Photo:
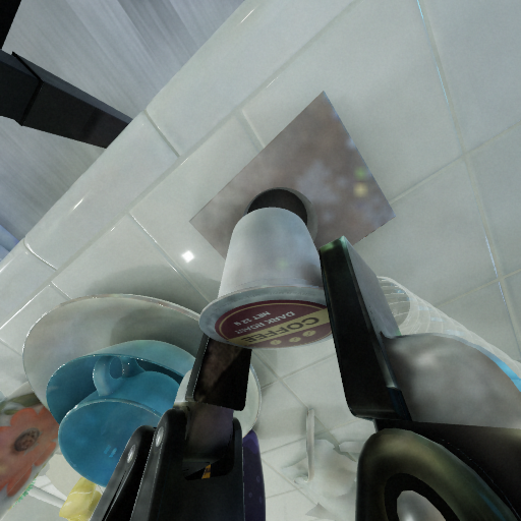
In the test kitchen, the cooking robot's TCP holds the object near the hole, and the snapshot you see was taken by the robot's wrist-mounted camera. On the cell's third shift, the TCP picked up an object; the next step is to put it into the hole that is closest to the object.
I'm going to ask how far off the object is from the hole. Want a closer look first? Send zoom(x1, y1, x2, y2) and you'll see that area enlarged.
zoom(130, 140, 340, 350)
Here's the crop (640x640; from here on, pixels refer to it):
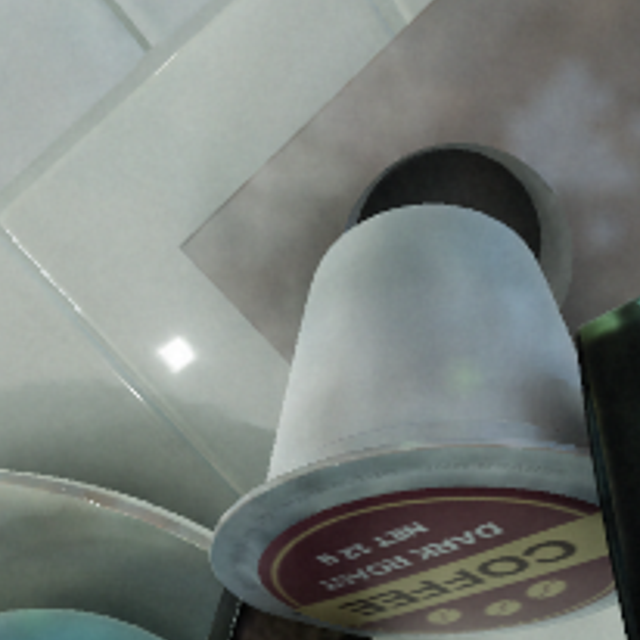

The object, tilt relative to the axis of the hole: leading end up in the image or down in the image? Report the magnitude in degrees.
28° up

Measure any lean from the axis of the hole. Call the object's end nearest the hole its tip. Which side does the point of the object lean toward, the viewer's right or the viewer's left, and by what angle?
The viewer's left, 3°

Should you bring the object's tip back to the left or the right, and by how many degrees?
The right, 3°

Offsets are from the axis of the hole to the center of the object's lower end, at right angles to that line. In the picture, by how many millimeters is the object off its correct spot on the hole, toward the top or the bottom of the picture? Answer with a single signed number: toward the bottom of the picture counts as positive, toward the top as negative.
+3.7 mm

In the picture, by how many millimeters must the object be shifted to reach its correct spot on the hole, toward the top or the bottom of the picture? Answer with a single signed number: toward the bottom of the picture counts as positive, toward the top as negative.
-3.7 mm
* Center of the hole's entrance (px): [455, 268]
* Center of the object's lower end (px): [425, 299]
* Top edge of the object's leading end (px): [432, 199]
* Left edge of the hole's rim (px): [339, 267]
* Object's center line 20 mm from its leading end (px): [433, 394]
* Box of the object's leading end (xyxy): [312, 199, 538, 373]
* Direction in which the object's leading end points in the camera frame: [-0.02, -0.75, 0.66]

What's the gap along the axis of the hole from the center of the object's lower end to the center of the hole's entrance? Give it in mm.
Unclear when looking along the axis: roughly 0 to 11 mm. A side view would settle it.
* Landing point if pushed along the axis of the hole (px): [424, 289]
